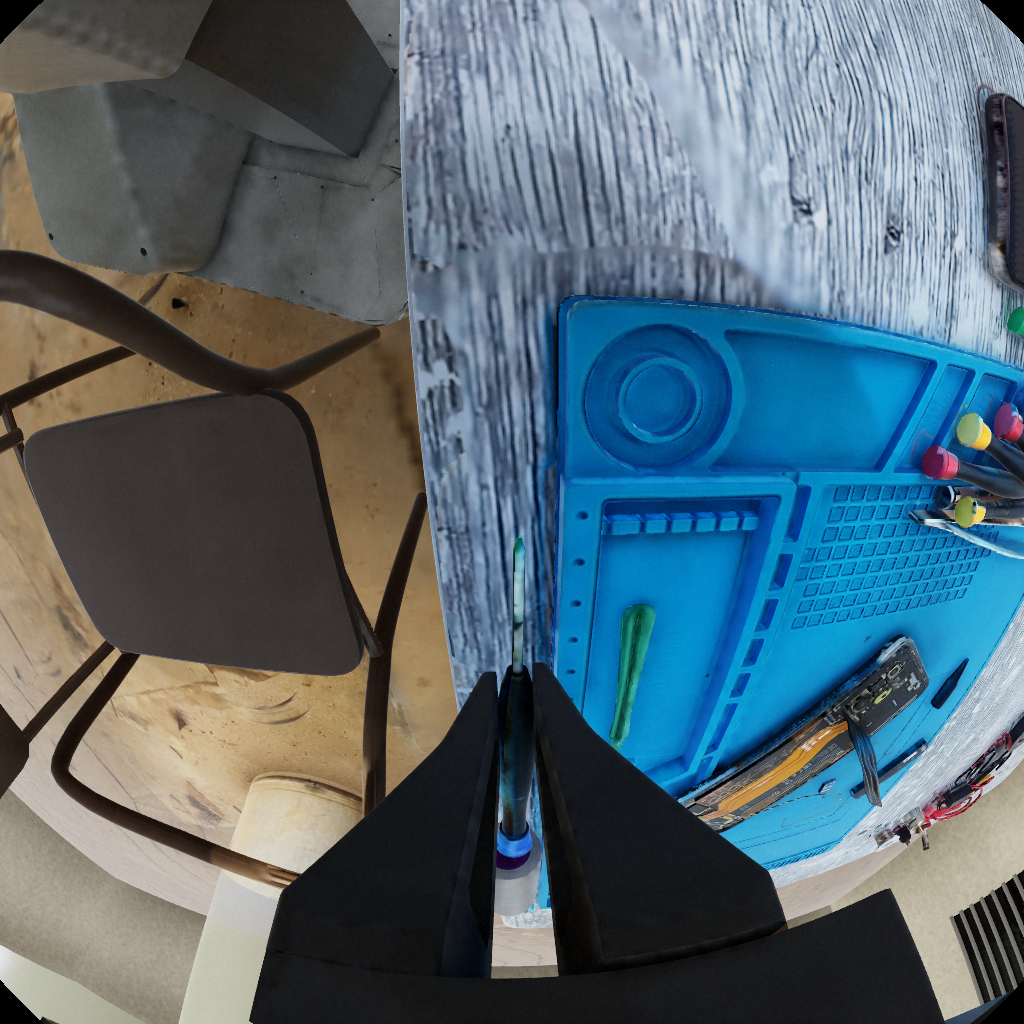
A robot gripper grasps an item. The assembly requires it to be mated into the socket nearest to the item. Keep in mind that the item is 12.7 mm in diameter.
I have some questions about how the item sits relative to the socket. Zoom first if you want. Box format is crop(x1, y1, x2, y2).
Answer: crop(460, 770, 590, 900)
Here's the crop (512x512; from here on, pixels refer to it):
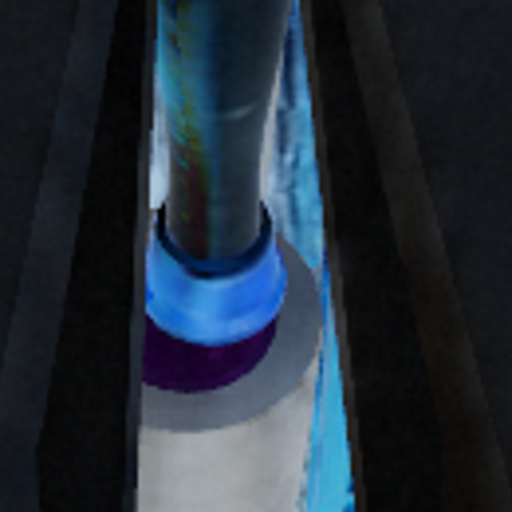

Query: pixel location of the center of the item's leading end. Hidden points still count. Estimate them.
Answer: [211, 287]

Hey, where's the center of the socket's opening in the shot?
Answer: [188, 315]

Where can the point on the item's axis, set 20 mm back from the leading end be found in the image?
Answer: [214, 180]

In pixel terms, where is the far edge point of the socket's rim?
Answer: [188, 250]

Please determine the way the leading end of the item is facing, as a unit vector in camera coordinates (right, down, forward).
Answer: [-0.01, 0.92, 0.39]

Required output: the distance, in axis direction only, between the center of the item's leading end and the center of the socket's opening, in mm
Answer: 7.6

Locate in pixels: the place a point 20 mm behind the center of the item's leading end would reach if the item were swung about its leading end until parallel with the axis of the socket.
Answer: [212, 198]

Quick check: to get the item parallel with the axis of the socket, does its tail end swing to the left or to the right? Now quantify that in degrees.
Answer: 0 degrees

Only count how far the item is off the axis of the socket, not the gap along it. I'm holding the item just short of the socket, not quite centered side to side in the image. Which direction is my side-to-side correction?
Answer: Leftward.

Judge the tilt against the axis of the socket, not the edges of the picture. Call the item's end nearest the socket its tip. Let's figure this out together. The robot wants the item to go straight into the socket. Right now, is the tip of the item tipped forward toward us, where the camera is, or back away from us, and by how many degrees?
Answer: Forward toward us, 5 degrees.

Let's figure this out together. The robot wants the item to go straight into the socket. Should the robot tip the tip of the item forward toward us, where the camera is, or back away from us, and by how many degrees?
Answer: Back away from us, 5 degrees.
